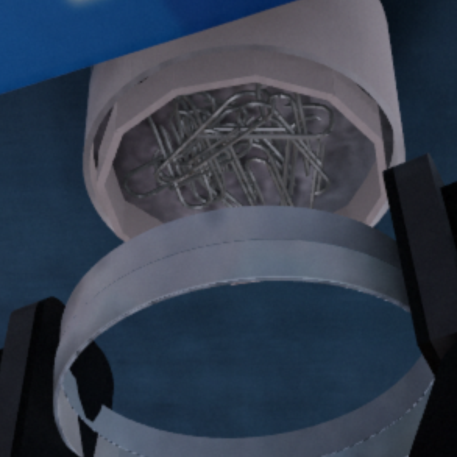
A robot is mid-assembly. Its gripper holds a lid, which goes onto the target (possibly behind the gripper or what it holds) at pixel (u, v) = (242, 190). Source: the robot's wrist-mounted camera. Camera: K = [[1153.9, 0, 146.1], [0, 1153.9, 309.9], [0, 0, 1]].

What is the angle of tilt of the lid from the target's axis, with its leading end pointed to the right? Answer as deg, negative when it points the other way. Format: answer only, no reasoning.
-4

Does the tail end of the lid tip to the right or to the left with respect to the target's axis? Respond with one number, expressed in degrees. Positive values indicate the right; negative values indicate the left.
+4

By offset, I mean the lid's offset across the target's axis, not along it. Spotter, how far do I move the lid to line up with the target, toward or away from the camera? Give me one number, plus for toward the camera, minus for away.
-2.9 mm

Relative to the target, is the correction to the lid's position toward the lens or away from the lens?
Away from the lens

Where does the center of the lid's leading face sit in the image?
(246, 336)

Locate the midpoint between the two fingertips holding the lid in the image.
(235, 284)

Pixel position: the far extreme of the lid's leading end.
(249, 437)

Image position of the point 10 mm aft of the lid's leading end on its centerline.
(252, 389)

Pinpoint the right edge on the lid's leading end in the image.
(434, 322)

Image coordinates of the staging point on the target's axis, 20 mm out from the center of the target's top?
(245, 278)

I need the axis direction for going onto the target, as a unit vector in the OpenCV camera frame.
[0.03, -0.78, 0.63]

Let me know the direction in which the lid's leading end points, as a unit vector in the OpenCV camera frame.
[-0.03, -0.77, 0.63]

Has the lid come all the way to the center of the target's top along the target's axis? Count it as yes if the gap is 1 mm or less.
No

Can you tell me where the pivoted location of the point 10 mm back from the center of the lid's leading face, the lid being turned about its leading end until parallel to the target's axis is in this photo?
(248, 390)

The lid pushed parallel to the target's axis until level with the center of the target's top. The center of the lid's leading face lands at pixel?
(242, 178)
